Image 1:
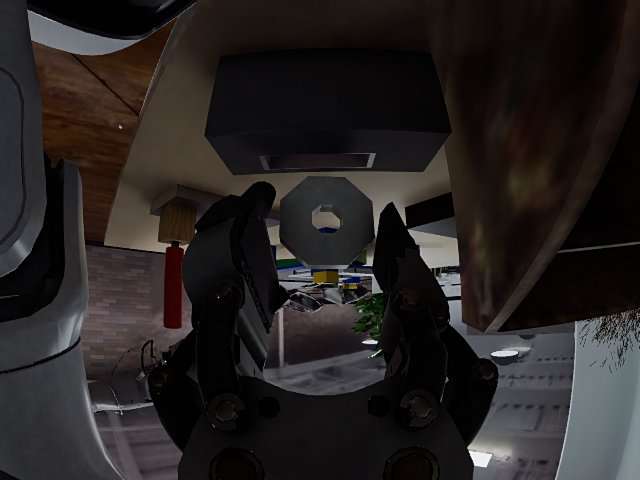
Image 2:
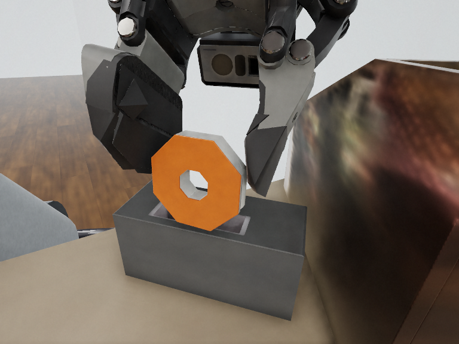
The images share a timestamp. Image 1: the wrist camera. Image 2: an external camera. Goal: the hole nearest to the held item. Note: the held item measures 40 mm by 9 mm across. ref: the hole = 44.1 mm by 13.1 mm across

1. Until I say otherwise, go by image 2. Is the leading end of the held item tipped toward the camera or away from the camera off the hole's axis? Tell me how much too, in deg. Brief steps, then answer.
If it were straight, the held item would be seen about 52° from end-on
It's seen about 57° from end-on
Its rear end leans 57 - 52 = 5° away from the camera, so its leading end points toward the camera
Final answer: toward, 5°
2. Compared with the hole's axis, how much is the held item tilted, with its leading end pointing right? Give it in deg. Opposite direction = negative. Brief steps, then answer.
Leading end at (197, 221)
30 mm back along its center line: (198, 159)
If it were straight, that would be at (195, 161)
The difference has a component of 2.7 px right
At about 2.5 px/mm, that's 2.7 / 2.5 = 1.1 mm
Its rear end leans asin(1.1 / 30) = 2° that way, so its leading end points left
Final answer: -2
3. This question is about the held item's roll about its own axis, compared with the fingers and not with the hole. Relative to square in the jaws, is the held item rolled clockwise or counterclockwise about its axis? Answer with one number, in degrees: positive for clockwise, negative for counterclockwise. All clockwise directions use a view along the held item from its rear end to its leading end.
6
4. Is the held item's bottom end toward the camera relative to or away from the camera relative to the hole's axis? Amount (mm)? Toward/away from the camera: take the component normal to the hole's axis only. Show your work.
Image 2: leading end at (197, 221), hole at (199, 215)
Image 1: leading end at (325, 180), hole at (317, 161)
Let g be the gap along the axis, d the offset away from image 2's camera, and s the offset to the right in image 2
s ≈ -0.9 mm
In image 2 it looks -2.5 mm out along the axis: 0.8 g + 0.6 d = -2.5
In image 1 it looks 9.0 mm out along the axis: 0.9 g - 0.4 d - 0.18 s = 9.0
Solving: g = 5.0 mm, d = -10.8 mm
Final answer: toward, 10.8 mm
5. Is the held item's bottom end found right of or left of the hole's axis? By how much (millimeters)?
left, 0.9 mm
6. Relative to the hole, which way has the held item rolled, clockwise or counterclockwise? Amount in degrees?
clockwise, 5°
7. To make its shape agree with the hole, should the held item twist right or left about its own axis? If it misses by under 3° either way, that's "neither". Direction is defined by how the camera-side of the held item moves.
right
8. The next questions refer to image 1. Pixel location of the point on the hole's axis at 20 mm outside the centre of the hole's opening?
(317, 204)
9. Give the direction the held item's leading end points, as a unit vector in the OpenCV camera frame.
[-0.01, -0.96, 0.28]
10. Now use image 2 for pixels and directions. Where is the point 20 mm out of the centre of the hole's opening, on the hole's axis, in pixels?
(198, 180)
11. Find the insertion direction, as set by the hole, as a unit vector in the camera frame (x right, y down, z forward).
[-0.03, 0.88, 0.47]
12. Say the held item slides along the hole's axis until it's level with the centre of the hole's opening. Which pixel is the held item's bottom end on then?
(198, 230)
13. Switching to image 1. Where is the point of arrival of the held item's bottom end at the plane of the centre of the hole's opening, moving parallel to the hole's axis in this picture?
(325, 170)
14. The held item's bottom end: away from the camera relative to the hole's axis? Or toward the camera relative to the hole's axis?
away
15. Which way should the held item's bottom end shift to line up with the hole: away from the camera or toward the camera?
toward
